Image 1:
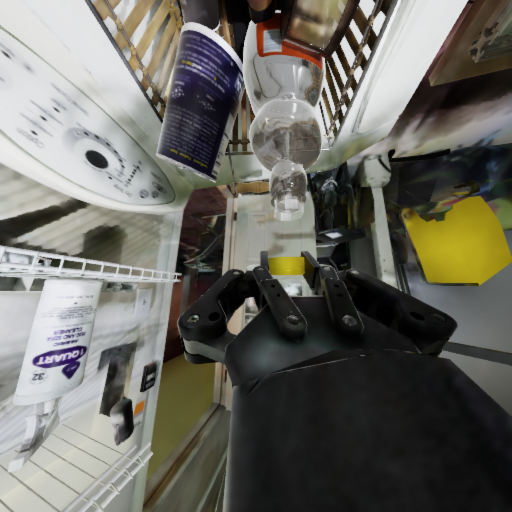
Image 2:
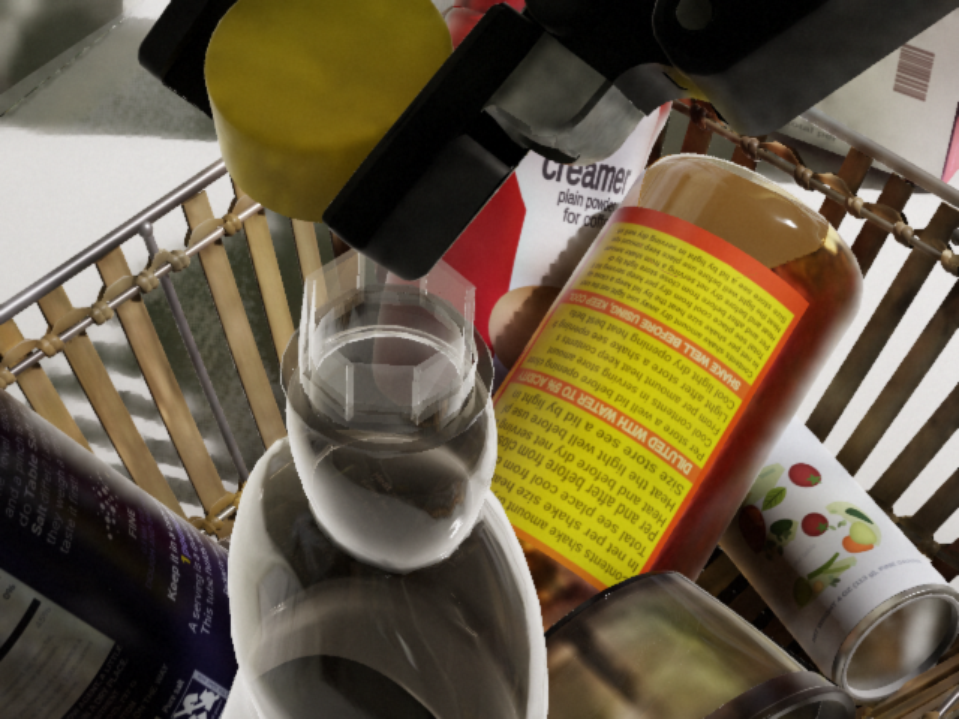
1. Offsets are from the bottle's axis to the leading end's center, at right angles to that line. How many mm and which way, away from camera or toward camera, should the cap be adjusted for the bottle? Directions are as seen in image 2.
4.2 mm away from the camera.
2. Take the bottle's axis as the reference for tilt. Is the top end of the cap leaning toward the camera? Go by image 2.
Yes
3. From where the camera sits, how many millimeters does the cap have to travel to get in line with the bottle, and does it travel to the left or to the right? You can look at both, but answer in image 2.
7.3 mm, to the right
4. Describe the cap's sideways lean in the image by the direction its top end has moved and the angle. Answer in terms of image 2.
Left, 5°
